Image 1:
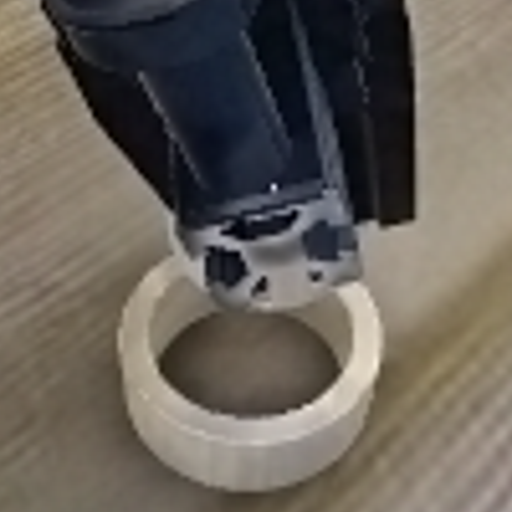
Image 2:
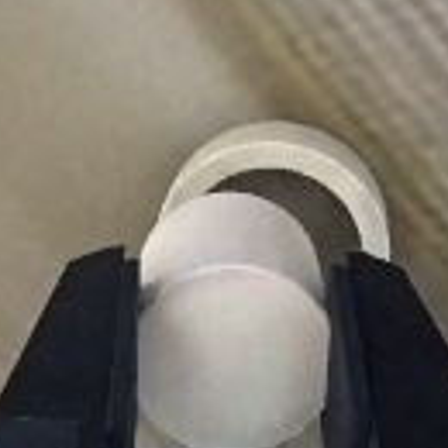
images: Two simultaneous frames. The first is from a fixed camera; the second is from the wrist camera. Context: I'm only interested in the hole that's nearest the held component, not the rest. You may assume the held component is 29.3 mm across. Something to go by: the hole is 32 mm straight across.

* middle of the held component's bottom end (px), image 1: (266, 226)
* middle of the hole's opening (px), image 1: (250, 328)
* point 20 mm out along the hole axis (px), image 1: (253, 240)
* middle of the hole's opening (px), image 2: (269, 258)
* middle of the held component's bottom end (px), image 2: (227, 277)
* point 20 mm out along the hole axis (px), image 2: (261, 303)
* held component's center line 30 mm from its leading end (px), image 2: (232, 361)
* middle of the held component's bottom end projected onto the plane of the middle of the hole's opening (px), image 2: (237, 242)
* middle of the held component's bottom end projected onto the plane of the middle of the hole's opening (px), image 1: (263, 299)
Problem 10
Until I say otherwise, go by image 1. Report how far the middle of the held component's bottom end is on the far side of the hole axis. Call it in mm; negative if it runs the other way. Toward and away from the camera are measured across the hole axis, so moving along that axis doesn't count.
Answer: 6
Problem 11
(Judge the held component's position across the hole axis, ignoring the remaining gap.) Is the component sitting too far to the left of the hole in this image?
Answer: No
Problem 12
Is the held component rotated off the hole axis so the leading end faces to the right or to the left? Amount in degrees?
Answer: left, 1°
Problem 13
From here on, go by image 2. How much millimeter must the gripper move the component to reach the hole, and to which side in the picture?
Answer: 6 mm to the right
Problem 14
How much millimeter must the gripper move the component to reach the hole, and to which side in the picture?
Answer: 6 mm to the right
